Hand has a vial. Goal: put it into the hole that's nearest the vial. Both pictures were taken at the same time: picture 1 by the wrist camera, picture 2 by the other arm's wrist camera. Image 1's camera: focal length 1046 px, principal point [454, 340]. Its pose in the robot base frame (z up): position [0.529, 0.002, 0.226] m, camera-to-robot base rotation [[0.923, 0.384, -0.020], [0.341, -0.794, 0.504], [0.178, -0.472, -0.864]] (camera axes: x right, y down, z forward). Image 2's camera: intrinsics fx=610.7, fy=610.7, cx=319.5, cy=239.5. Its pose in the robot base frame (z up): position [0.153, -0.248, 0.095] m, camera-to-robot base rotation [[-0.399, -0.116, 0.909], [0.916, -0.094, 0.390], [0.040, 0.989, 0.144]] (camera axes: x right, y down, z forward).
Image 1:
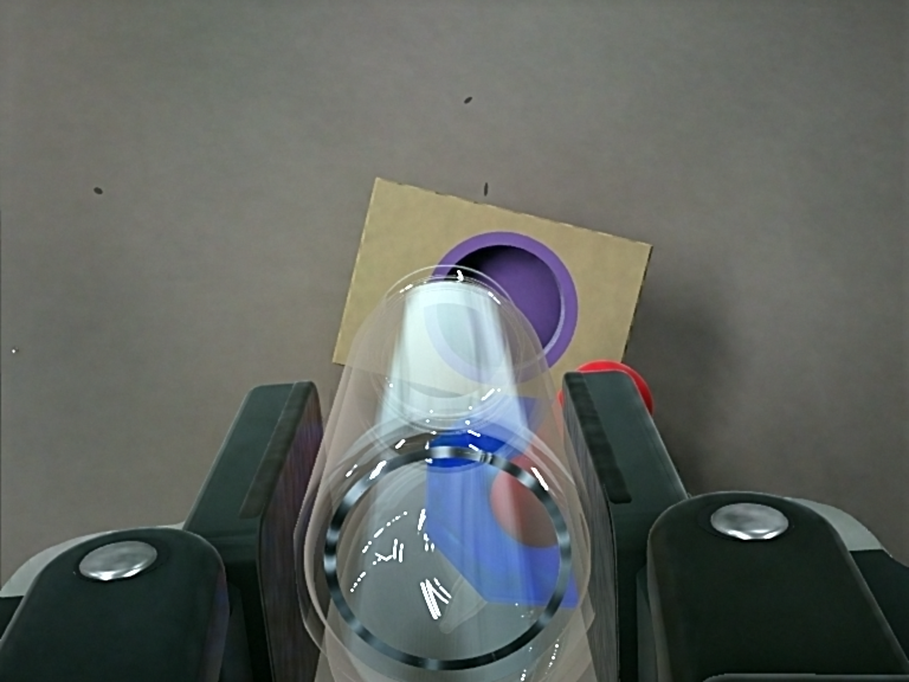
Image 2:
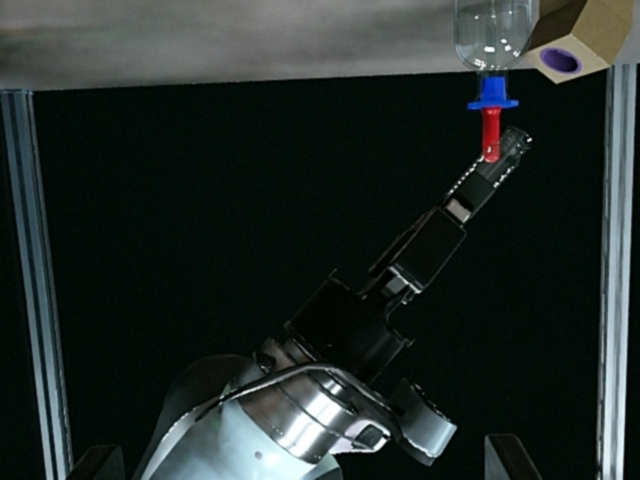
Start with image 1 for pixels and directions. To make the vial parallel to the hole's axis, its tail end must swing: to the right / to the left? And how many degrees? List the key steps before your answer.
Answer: Leading end at [446, 339]
50 mm back along its center line: [447, 469]
If it were straight, that would be at [418, 370]
The difference has a component of 27.4 px to the right
At about 9.6 px/mm, that's 27.4 / 9.6 = 2.9 mm
Its tail end leans asin(2.9 / 50) = 3° that way, so its leading end points to the left
Answer: 3 deg left

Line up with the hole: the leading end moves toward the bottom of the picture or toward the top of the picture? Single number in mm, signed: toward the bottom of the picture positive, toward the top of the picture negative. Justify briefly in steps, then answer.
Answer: Leading end at [446, 339], hole at [500, 309]
Gap along the axis ≈ 72.6 mm
Pushed straight in, it lands at [464, 317]
Its miss has a component of 8.9 px toward the bottom of the picture
Scale that way ≈ 4.55 px/mm
Offset = 8.9 / 4.55 = 2.0 mm
Answer: -2.0

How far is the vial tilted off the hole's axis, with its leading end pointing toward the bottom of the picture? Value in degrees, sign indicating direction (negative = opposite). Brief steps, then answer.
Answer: Leading end at [446, 339]
50 mm back along its center line: [447, 469]
If it were straight, that would be at [418, 370]
The difference has a component of 100.3 px toward the bottom of the picture
At about 9.55 px/mm, that's 100.3 / 9.55 = 10.5 mm
Its tail end leans asin(10.5 / 50) = 12° that way, so its leading end points toward the top of the picture
Answer: -12

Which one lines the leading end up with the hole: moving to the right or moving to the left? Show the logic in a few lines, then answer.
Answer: Leading end at [446, 339], hole at [500, 309]
Gap along the axis ≈ 72.6 mm
Pushed straight in, it lands at [464, 317]
Its miss has a component of 35.8 px to the left
Scale that way ≈ 4.55 px/mm
Offset = 35.8 / 4.55 = 7.9 mm
Answer: Right
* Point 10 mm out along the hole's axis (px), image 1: [500, 310]
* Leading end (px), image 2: [520, 135]
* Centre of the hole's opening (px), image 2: [560, 61]
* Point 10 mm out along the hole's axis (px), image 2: [554, 71]
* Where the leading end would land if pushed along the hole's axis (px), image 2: [562, 56]
